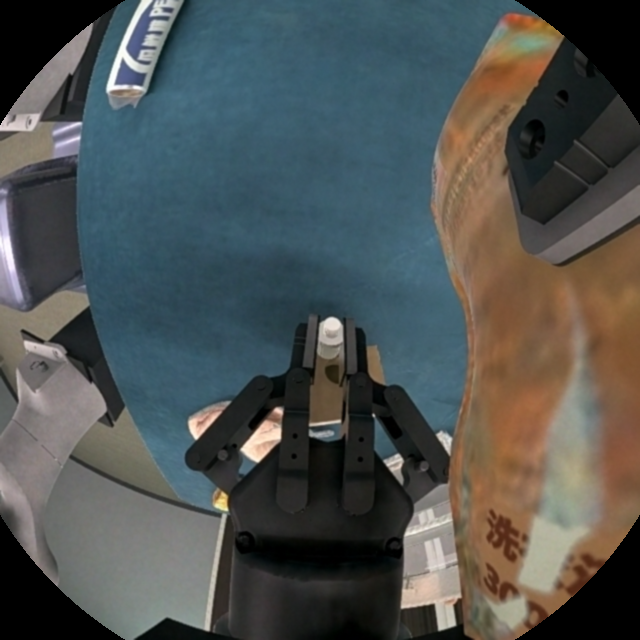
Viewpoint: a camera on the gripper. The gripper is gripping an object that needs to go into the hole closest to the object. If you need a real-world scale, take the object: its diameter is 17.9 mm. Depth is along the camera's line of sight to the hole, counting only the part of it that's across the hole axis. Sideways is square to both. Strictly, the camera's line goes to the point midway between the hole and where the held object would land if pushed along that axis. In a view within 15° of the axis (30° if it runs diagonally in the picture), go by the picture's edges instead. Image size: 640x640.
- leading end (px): (327, 349)
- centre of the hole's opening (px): (338, 370)
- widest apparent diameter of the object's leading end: 23 px
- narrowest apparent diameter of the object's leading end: 20 px
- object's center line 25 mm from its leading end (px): (331, 326)
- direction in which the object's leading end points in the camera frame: [-0.07, 0.61, 0.79]
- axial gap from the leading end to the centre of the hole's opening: 16.8 mm
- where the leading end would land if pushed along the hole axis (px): (324, 358)
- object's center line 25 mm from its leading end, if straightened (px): (334, 333)

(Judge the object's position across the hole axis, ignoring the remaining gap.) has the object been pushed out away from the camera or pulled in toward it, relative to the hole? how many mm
pushed out away from the camera, 2.8 mm

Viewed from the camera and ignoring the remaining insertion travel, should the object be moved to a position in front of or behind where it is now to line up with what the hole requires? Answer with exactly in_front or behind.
in_front

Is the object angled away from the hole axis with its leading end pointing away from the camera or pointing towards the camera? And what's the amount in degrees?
towards, 7 deg

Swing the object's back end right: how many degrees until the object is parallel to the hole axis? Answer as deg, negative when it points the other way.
8

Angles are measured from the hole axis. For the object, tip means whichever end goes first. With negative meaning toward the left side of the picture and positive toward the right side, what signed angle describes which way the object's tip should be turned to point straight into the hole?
-8°
